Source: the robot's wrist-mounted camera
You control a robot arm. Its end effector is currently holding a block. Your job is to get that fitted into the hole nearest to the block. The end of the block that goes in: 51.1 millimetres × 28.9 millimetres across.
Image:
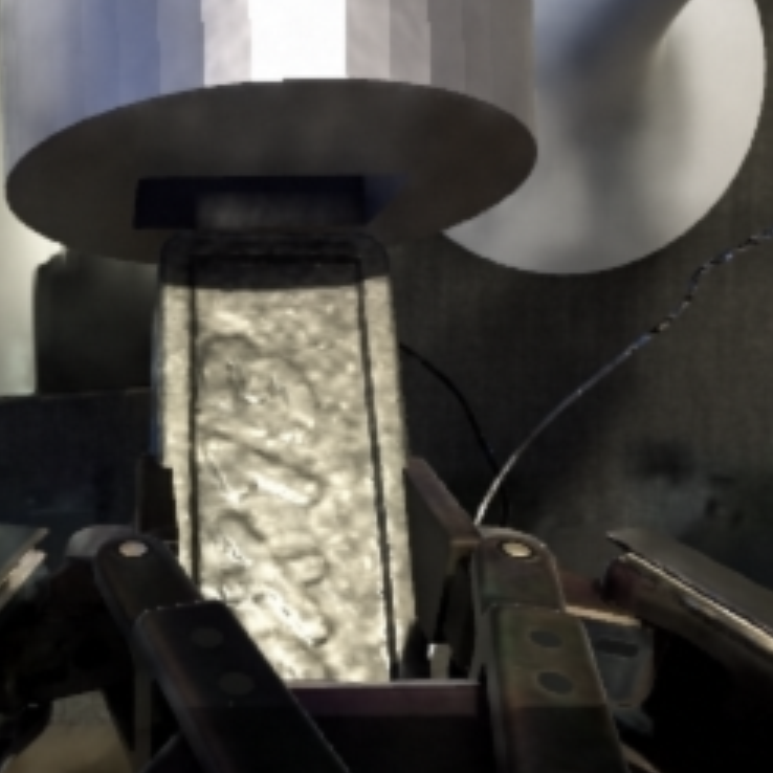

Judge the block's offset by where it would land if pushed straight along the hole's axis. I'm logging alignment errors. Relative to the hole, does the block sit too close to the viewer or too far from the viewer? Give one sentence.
It sits too far from the viewer.

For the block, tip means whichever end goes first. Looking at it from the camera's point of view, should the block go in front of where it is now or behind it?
front

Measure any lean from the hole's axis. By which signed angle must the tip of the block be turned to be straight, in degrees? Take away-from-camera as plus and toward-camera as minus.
-18.7°

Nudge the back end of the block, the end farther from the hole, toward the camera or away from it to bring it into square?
Away from it

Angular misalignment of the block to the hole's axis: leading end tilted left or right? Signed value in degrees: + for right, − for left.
-0.6

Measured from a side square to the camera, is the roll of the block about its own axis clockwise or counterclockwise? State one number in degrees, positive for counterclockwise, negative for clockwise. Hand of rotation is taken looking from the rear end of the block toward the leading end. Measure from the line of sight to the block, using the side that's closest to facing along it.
-10.5
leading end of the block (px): (263, 262)
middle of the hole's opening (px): (262, 203)
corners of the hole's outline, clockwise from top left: (134, 177), (416, 173), (367, 225), (132, 229)
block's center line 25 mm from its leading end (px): (268, 359)
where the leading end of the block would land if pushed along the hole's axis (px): (262, 228)
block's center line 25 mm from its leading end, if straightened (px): (267, 370)
